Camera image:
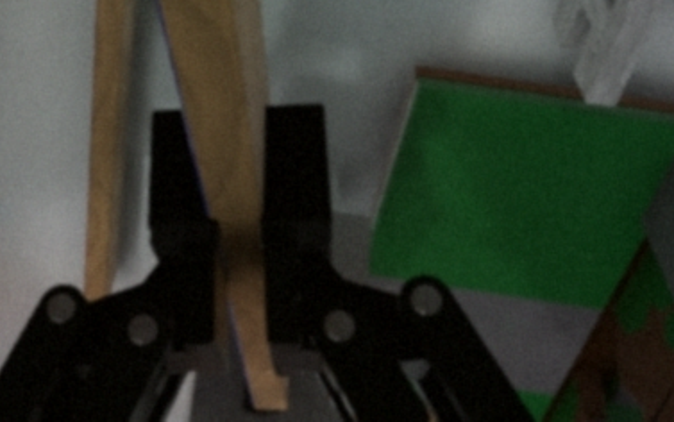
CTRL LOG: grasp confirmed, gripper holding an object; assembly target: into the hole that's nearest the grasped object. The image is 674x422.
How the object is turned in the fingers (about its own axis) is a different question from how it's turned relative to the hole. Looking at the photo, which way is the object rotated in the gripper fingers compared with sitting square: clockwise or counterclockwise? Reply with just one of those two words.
clockwise
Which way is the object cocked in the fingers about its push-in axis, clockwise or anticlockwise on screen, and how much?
clockwise, 3°
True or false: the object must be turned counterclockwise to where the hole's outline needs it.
False
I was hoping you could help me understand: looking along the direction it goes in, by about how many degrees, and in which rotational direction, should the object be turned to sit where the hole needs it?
5° clockwise
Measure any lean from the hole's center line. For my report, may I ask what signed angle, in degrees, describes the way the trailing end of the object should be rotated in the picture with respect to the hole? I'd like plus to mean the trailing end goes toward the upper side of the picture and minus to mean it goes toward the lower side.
-14°
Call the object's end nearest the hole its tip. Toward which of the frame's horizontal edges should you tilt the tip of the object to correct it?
Toward the top edge
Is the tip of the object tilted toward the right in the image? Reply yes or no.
yes
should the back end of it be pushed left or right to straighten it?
right
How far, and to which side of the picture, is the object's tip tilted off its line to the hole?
9° to the right
